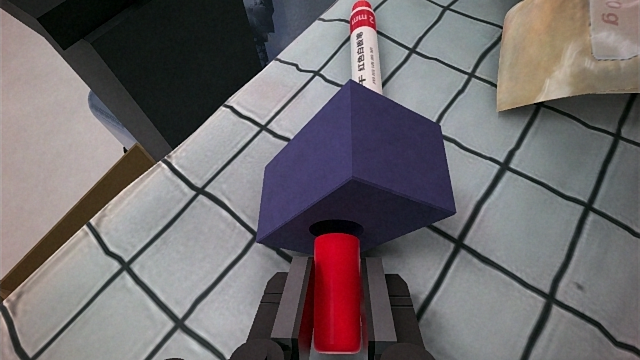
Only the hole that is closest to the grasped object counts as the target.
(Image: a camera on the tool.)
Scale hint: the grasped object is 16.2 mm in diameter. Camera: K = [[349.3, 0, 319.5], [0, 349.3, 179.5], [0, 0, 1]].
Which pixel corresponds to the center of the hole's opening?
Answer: (336, 230)
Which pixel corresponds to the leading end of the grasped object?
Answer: (336, 240)
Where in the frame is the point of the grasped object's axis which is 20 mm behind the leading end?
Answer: (337, 297)
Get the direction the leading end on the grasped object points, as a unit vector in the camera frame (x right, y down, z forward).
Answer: [0.02, -0.87, 0.49]
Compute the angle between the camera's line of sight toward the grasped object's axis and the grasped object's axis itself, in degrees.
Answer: 70
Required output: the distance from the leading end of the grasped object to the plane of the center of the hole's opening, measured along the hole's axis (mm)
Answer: 1
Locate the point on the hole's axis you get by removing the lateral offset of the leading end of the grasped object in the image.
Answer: (336, 233)
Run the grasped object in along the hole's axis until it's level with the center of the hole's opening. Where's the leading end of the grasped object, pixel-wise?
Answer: (336, 237)
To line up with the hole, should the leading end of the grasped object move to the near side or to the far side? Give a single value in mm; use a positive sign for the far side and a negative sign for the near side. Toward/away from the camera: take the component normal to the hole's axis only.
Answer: -7
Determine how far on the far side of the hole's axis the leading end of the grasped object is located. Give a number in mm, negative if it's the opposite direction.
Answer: 7
